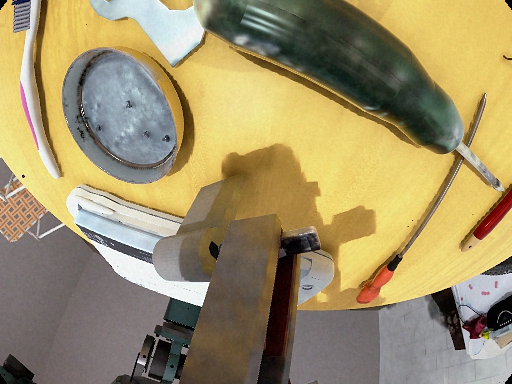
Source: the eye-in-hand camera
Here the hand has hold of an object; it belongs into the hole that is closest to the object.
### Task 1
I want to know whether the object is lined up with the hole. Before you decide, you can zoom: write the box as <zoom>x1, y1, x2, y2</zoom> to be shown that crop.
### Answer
<zoom>160, 190, 350, 380</zoom>
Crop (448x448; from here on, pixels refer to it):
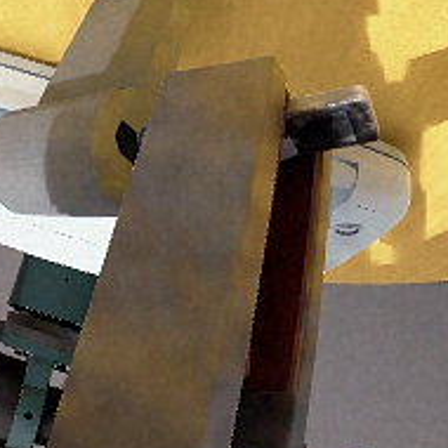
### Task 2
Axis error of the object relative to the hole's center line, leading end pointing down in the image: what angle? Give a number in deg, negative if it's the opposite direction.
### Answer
0
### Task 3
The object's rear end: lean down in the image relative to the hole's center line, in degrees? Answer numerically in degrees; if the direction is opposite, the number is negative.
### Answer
0
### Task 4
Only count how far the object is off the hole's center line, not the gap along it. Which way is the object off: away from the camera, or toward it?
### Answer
toward
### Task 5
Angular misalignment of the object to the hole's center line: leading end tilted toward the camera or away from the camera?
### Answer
toward
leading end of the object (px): [152, 151]
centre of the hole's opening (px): [138, 151]
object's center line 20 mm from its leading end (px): [262, 135]
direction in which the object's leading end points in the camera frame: [-0.90, 0.25, 0.37]
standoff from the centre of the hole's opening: 6.7 mm
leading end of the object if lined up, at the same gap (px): [167, 148]
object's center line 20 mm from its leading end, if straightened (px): [257, 137]
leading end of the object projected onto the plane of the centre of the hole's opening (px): [123, 155]
